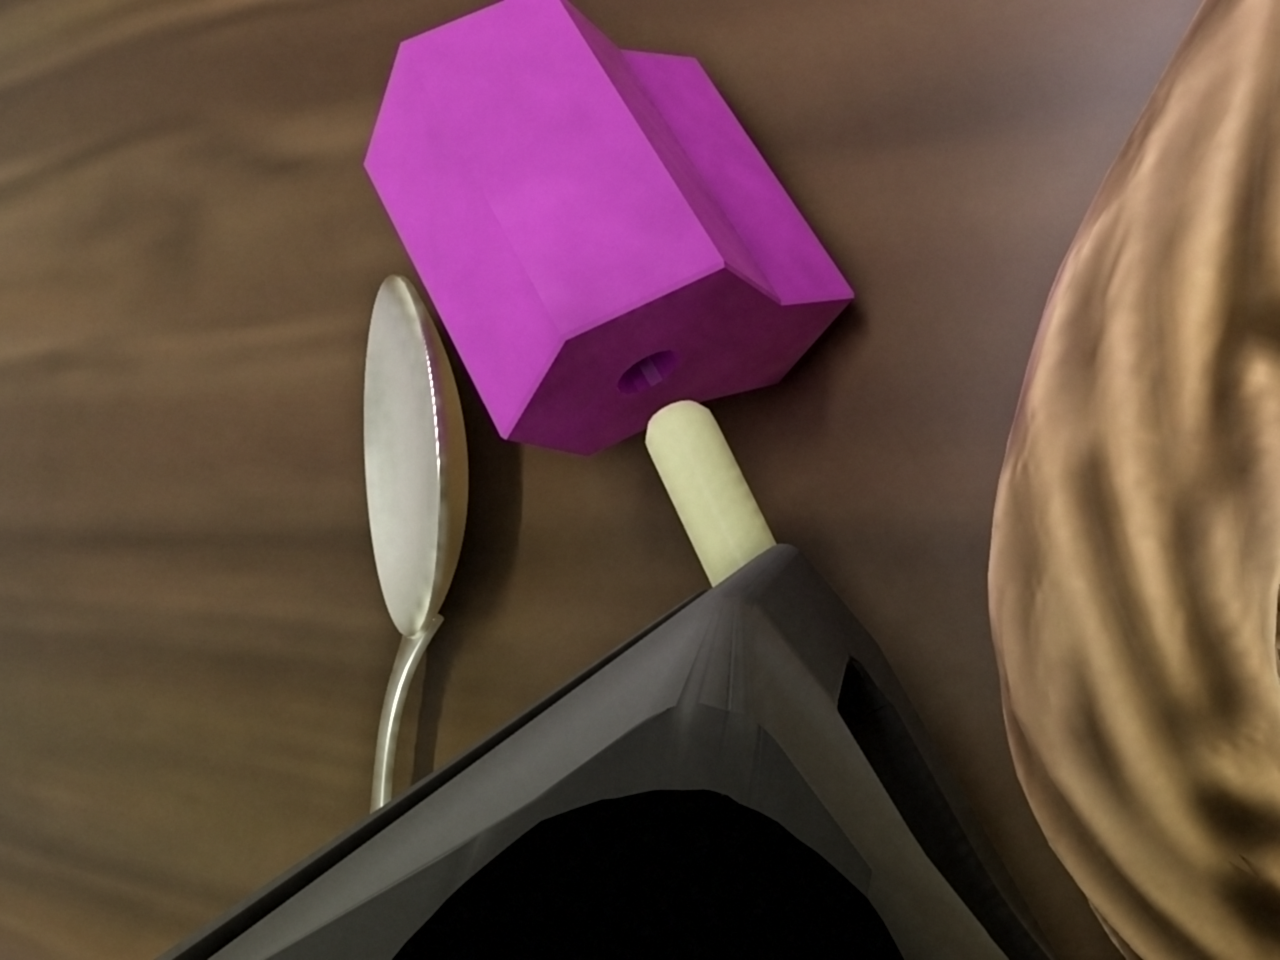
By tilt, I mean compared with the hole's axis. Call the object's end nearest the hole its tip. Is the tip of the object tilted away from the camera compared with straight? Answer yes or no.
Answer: yes
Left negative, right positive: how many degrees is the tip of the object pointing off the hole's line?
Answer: 4°
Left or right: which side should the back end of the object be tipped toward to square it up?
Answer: Right
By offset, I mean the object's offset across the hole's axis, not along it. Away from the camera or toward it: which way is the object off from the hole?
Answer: toward
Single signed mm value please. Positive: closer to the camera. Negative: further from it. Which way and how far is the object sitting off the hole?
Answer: 9
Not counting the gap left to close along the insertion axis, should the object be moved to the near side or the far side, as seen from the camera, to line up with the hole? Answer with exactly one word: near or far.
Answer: far
